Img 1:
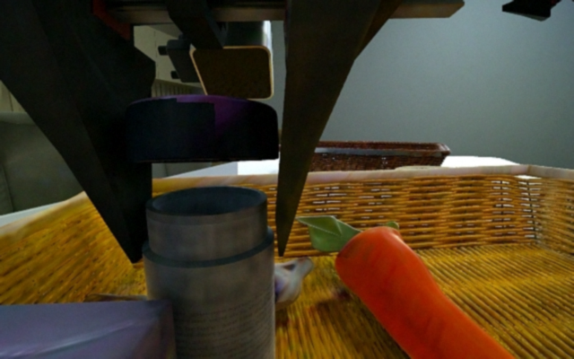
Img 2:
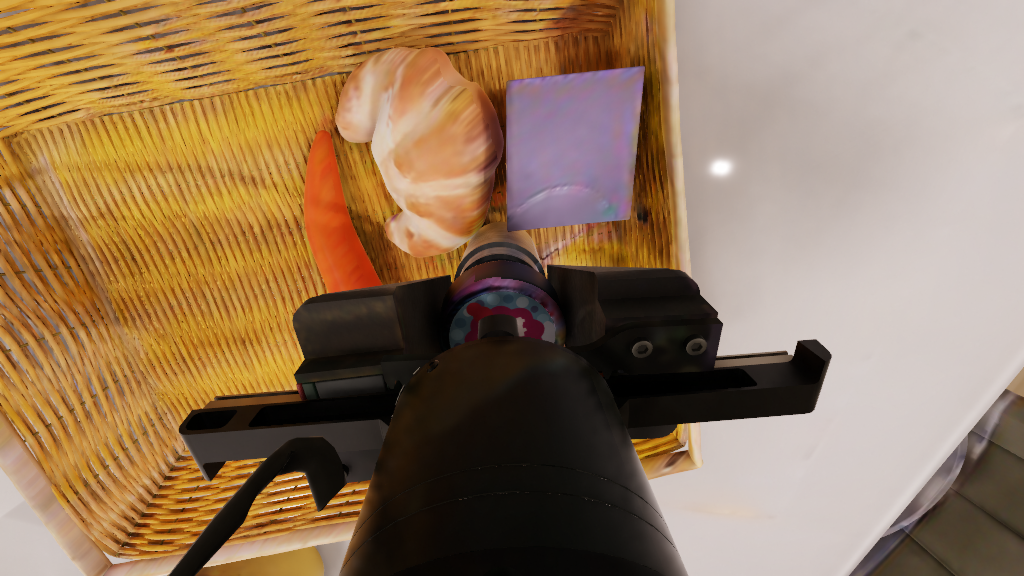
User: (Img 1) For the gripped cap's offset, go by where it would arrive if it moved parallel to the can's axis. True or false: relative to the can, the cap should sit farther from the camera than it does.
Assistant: False
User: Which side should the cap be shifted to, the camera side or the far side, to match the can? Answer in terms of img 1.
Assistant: The camera side, 3 mm.
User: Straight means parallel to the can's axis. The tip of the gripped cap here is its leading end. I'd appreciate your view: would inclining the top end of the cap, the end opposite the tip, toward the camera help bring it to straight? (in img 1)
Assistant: Yes
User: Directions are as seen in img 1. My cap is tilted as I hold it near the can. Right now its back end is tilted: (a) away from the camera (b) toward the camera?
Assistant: a
